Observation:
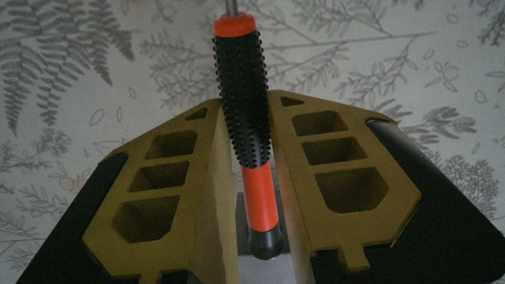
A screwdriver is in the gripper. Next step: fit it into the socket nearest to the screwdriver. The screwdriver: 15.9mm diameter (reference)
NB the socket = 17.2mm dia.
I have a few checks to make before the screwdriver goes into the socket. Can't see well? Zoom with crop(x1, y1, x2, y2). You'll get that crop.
crop(180, 94, 370, 284)
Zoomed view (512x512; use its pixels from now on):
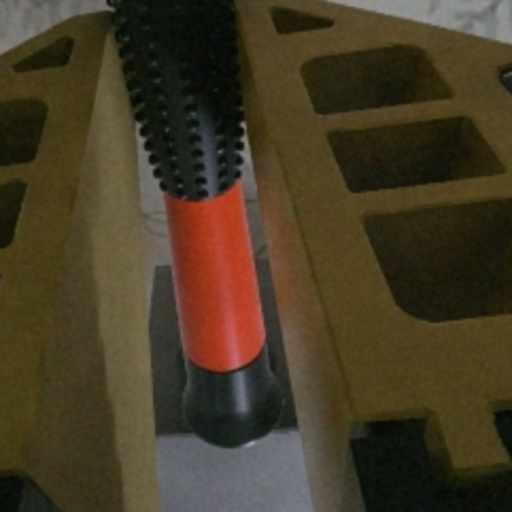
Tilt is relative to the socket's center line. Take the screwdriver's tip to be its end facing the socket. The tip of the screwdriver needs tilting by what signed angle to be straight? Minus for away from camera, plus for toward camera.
+3.0°
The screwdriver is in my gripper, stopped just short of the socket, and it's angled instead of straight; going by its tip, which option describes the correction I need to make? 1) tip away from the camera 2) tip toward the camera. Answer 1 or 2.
2
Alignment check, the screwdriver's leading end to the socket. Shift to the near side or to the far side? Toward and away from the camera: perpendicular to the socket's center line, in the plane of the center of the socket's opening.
far side
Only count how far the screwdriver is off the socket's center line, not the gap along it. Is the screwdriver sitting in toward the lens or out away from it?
in
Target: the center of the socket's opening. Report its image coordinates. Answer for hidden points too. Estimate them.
[225, 363]
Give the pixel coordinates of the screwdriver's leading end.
[233, 408]
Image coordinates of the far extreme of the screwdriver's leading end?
[227, 367]
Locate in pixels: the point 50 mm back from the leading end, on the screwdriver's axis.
[197, 163]
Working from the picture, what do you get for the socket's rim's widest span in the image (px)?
103 px
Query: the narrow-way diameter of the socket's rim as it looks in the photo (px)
80 px
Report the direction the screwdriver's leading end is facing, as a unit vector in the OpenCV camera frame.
[0.11, 0.79, 0.60]
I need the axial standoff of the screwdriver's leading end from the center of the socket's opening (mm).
1 mm
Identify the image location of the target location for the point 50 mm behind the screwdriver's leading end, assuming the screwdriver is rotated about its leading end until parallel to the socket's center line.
[193, 151]
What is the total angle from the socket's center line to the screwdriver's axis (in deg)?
3.1°
